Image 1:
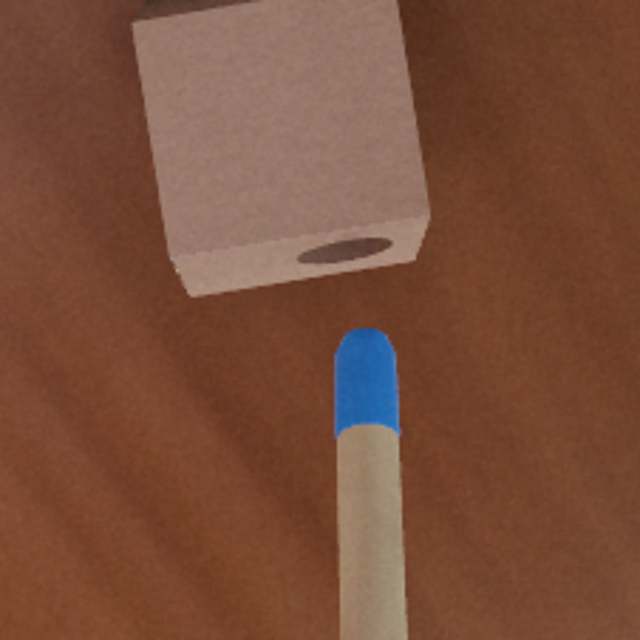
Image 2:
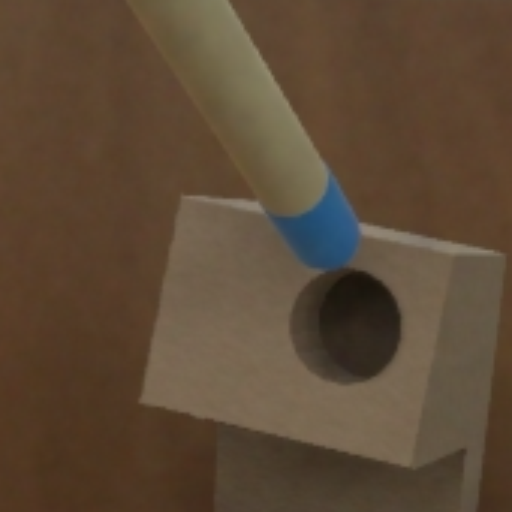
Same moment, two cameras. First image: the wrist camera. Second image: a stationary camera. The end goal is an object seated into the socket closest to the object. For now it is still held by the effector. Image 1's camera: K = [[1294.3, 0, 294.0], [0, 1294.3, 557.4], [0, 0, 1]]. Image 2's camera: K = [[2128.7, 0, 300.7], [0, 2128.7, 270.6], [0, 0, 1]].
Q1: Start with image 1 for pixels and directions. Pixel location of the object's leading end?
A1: (364, 340)
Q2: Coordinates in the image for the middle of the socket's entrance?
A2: (344, 251)
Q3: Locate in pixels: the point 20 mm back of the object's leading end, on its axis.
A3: (368, 478)
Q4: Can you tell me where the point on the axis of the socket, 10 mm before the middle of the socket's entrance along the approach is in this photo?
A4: (356, 324)
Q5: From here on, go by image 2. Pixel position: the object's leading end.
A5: (331, 246)
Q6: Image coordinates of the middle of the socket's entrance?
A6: (345, 326)
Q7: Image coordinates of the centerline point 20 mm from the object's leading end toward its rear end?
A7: (276, 158)
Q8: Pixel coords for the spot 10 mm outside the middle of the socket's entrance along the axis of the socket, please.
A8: (322, 329)
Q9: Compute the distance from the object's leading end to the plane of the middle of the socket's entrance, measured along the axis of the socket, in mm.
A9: 13.8
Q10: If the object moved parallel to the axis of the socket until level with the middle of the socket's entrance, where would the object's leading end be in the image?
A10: (363, 246)
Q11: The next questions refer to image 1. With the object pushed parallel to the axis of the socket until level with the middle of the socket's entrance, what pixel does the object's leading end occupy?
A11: (347, 235)
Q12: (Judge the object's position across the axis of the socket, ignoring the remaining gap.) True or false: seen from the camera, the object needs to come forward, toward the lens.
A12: False
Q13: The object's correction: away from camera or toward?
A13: Away from the camera.
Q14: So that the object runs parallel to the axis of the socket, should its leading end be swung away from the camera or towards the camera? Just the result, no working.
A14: Towards
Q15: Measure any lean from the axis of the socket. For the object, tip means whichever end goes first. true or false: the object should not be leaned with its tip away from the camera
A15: true
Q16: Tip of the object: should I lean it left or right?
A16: Left.
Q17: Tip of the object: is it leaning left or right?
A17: Right.
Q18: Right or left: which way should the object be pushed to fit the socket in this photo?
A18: It should be pushed to the left.
